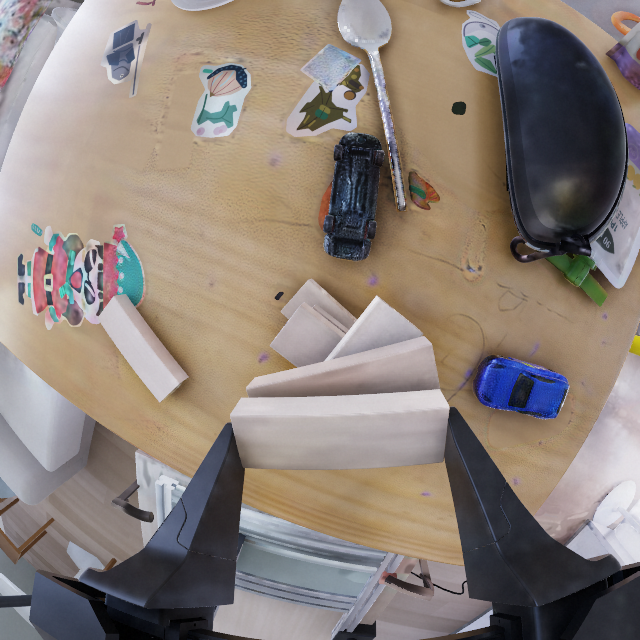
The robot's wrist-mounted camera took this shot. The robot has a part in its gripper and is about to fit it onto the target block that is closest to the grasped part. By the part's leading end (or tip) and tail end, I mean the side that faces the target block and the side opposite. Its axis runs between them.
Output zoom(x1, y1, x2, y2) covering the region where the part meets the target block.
zoom(140, 240, 470, 570)
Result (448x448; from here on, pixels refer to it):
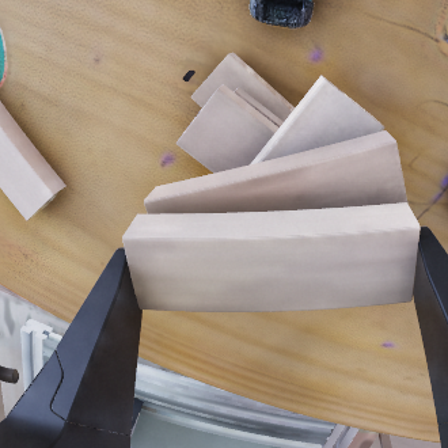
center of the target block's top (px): (276, 212)
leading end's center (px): (272, 248)
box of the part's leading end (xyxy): [137, 201, 406, 282]
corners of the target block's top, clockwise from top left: (141, 200), (396, 138), (411, 219), (167, 272)
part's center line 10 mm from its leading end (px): (271, 267)
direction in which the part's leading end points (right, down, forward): [0.08, -0.24, 0.97]
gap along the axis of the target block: 5.1 mm
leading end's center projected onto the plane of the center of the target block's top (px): (273, 240)
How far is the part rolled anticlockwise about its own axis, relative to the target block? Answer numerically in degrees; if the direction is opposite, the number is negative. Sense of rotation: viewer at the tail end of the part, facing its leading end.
-11
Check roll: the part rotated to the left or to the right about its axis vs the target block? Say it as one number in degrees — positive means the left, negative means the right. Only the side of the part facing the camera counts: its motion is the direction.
-11
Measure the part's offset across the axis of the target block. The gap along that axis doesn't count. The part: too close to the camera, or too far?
Too far
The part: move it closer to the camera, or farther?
Closer
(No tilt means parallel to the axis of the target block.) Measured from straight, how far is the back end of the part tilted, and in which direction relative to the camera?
5°, away from the camera
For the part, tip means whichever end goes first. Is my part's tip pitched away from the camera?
No.
